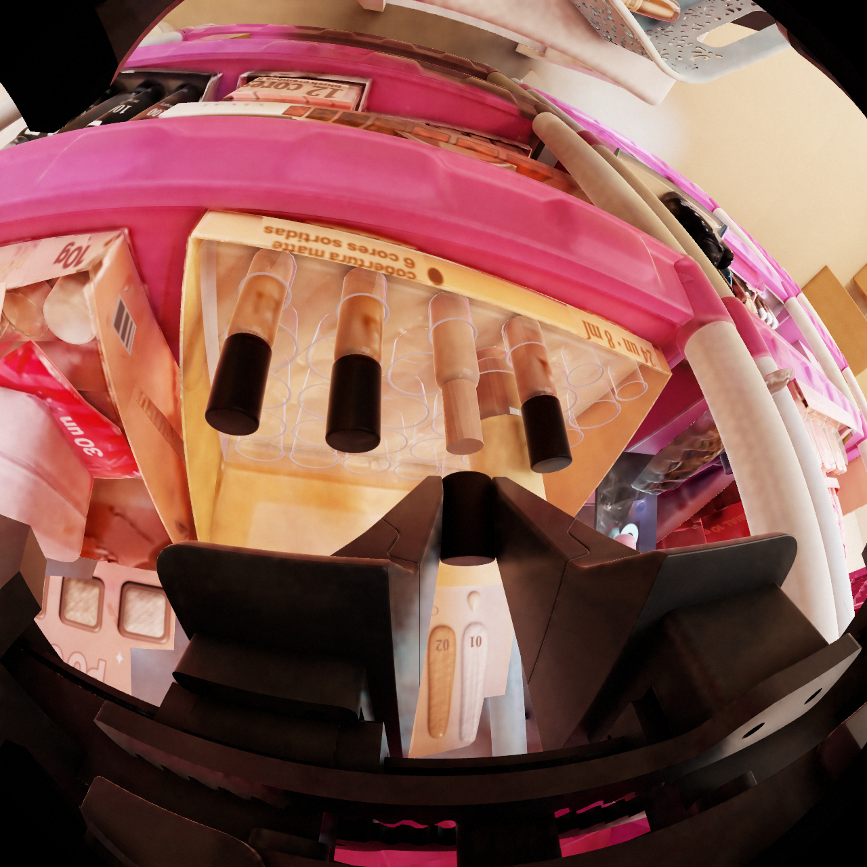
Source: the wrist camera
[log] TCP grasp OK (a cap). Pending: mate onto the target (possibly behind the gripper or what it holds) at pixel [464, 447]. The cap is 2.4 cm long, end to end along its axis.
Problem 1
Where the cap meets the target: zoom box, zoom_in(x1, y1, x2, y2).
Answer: zoom_in(380, 400, 590, 610)
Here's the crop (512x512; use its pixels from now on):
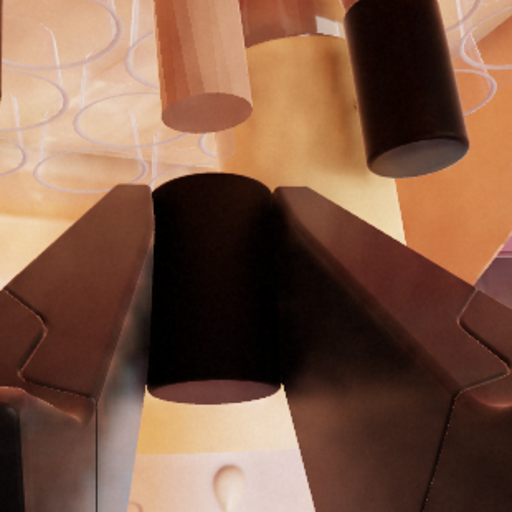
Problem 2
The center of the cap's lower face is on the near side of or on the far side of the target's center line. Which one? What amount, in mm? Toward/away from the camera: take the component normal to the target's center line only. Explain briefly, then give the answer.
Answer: Leading end at [211, 196], target at [206, 114]
Gap along the axis ≈ 9.4 mm
Pushed straight on, it lands at [203, 124]
Its miss has a component of 10.5 px to the far side
Scale that way ≈ 3.54 px/mm
Offset = 10.5 / 3.54 = 3.0 mm
Final answer: Far side, 3.0 mm
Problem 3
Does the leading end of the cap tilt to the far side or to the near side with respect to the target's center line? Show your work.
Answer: Leading end at [211, 196]
20 mm back along its center line: [214, 361]
If it were straight, that would be at [226, 362]
The difference has a component of 1.7 px to the near side
At about 1.62 px/mm, that's 1.7 / 1.62 = 1.0 mm
Its back end leans asin(1.0 / 20) = 3° that way, so its leading end points to the far side
Final answer: Far side
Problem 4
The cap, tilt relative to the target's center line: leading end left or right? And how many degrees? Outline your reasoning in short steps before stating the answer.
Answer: Leading end at [211, 196]
20 mm back along its center line: [214, 361]
If it were straight, that would be at [226, 362]
The difference has a component of 11.7 px left
At about 9.06 px/mm, that's 11.7 / 9.06 = 1.3 mm
Its back end leans asin(1.3 / 20) = 4° that way, so its leading end points right
Final answer: Right, 4 degrees
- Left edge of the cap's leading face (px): [148, 198]
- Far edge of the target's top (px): [208, 133]
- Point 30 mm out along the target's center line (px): [231, 363]
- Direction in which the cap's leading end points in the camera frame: [0.01, -0.86, 0.51]
